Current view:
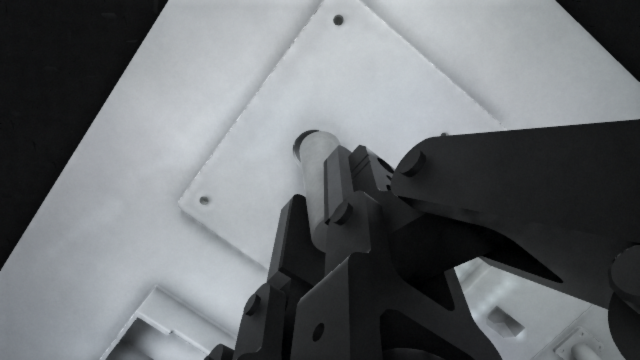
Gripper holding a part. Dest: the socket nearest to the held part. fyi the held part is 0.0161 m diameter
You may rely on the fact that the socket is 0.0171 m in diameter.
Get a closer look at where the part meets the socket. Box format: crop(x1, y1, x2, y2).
crop(260, 90, 370, 200)
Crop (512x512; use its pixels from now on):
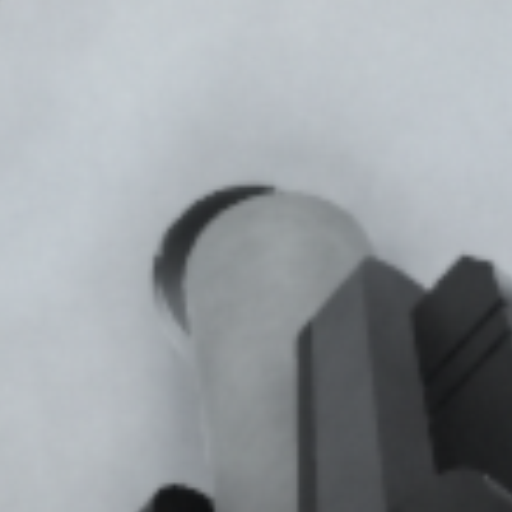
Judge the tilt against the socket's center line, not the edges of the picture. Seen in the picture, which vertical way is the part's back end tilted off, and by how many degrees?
Down, 18°
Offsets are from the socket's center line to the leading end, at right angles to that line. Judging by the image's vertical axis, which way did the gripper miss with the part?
Up
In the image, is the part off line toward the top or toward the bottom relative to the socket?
Toward the top
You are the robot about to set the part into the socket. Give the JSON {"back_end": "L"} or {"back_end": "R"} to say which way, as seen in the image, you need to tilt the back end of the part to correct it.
{"back_end": "L"}
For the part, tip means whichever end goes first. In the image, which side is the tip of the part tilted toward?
Left
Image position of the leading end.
(280, 277)
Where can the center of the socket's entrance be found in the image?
(251, 285)
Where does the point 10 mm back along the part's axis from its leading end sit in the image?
(294, 338)
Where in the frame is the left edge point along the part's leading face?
(183, 282)
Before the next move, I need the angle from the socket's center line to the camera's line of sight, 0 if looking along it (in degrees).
11
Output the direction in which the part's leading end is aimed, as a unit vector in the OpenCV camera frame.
[-0.11, -0.55, 0.83]
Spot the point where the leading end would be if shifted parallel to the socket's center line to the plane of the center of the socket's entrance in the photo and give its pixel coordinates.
(281, 260)
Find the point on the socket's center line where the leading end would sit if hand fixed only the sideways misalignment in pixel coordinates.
(248, 302)
